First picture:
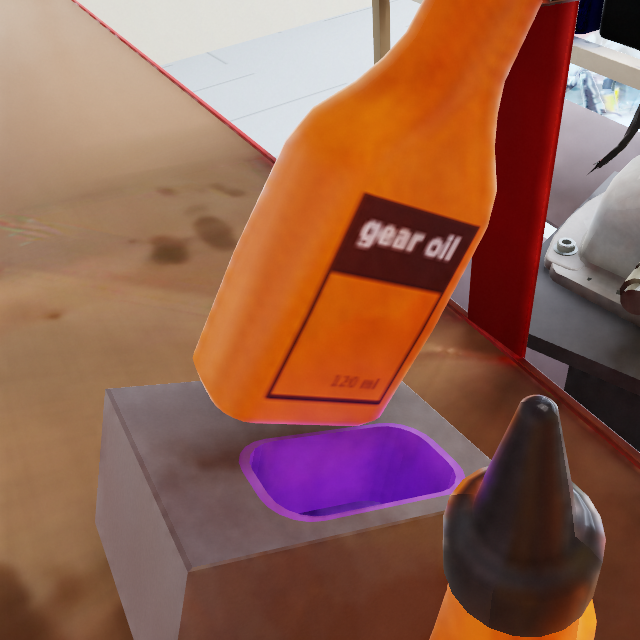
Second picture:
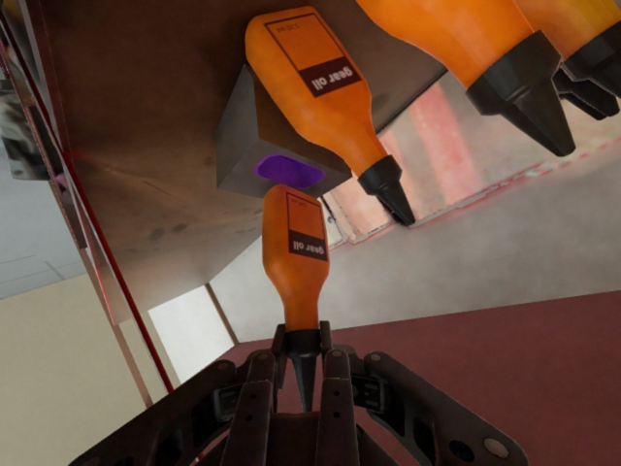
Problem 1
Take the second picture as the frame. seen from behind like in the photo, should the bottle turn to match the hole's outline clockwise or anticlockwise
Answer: clockwise
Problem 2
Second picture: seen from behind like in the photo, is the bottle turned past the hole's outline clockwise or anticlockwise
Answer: anticlockwise
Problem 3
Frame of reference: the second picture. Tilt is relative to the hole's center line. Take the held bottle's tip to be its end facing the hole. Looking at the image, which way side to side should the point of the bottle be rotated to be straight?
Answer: Left
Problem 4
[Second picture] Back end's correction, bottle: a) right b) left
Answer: a
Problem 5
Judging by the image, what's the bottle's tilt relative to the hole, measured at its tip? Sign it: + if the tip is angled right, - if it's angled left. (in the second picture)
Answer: 3°
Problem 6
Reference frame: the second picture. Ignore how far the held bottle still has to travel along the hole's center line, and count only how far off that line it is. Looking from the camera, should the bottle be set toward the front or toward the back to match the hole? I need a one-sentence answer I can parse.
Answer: It should be set toward the front.
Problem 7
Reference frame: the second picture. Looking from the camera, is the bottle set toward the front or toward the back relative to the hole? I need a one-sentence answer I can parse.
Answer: It is set toward the back.
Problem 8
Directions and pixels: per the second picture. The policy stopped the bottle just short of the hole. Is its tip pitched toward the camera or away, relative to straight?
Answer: Its tip is pitched away from the camera.
